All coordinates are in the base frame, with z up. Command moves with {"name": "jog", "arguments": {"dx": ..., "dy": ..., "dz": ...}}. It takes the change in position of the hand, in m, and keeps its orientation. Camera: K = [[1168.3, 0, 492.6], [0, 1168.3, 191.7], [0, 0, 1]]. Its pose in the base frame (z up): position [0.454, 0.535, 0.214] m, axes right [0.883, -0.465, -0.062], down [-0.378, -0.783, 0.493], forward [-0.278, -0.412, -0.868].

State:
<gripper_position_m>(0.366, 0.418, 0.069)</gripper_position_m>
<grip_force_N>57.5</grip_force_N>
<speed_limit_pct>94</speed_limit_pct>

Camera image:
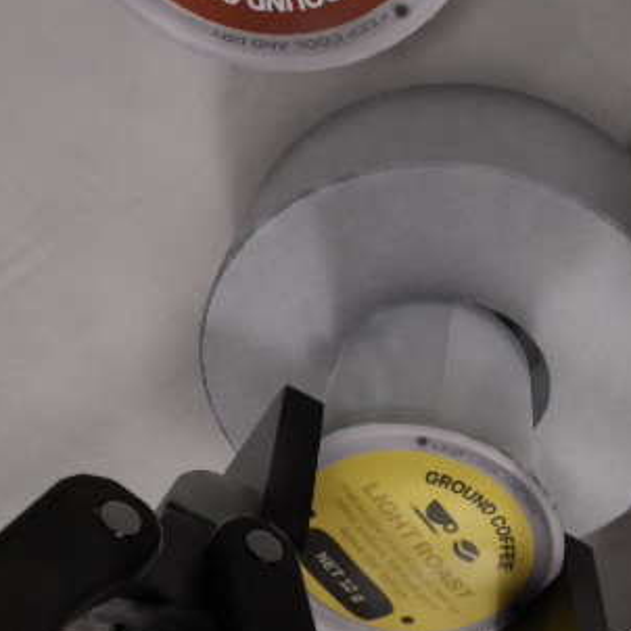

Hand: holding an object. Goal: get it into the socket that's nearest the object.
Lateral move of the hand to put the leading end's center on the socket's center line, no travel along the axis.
{"name": "jog", "arguments": {"dx": 0.000, "dy": -0.004, "dz": 0.000}}

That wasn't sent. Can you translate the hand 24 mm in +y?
{"name": "jog", "arguments": {"dx": 0.000, "dy": 0.024, "dz": 0.000}}
